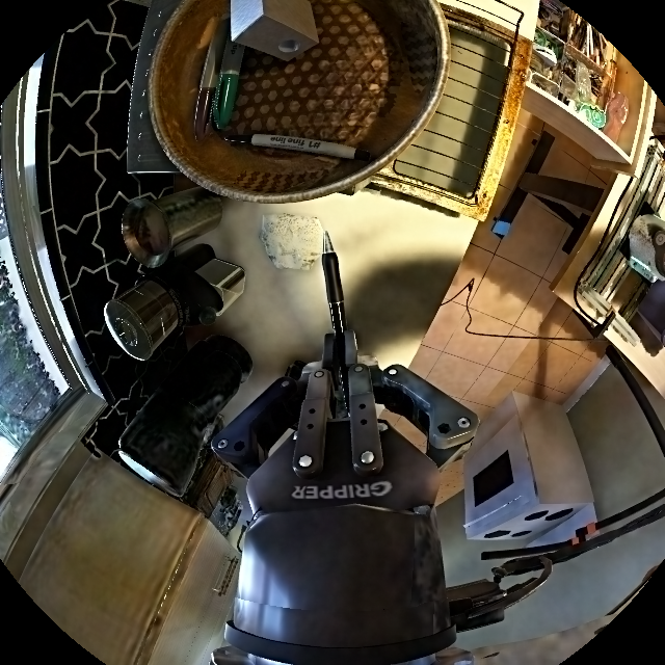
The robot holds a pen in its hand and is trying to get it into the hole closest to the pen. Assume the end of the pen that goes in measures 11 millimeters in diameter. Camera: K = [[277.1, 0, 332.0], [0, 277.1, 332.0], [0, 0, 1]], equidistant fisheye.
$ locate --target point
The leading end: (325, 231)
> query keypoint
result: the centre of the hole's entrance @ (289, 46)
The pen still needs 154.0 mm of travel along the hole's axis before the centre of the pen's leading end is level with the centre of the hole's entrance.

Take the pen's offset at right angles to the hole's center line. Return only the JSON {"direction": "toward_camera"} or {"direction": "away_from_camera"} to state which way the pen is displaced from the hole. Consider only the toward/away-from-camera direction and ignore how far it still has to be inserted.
{"direction": "away_from_camera"}

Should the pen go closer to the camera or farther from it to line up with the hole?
Closer

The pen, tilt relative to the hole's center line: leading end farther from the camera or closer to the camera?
Farther

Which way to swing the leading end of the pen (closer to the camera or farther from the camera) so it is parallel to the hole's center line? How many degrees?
3 deg closer

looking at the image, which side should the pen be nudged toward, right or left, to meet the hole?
left

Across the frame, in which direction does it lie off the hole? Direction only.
right
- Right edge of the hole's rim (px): (300, 44)
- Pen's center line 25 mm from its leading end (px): (331, 268)
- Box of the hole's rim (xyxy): [278, 39, 300, 52]
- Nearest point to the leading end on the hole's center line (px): (318, 231)
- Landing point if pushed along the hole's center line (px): (296, 47)
